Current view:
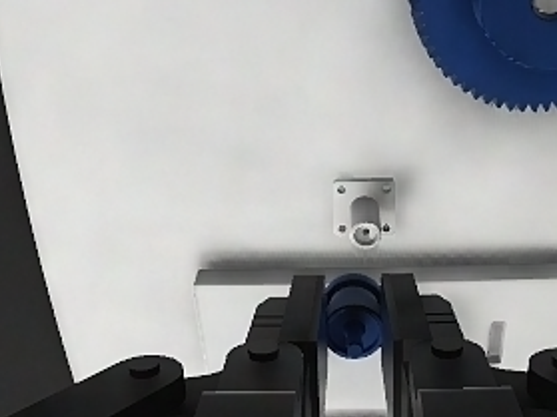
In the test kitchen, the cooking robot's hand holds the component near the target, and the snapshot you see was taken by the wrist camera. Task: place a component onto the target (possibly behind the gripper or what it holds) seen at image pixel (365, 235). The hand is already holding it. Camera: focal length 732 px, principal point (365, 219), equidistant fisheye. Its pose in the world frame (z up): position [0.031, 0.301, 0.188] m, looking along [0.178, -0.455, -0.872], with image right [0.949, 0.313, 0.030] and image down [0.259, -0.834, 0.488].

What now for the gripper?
Swing the component's tail end 9° away from the viewer, pivoting on its leading end. Move the component 0.0038 m to the right and 0.0007 m toward the viewer. Then slide it straight on.
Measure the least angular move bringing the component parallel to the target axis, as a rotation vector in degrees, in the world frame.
[8, 3, 0]
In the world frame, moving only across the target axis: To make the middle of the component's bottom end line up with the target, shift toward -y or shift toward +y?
+y
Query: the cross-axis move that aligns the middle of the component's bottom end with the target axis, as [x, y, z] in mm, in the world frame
[3.3, 2.0, 0.0]
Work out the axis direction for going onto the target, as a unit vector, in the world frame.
[0.00, 0.00, -1.00]
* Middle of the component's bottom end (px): (353, 300)
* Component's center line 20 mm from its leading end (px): (354, 344)
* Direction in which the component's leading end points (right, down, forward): [-0.02, -0.35, 0.94]
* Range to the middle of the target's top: 19.2 cm
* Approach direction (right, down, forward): [-0.03, -0.49, 0.87]
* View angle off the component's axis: 27°
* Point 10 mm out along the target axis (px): (367, 256)
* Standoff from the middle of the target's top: 0.0280 m
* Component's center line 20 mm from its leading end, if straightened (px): (355, 356)
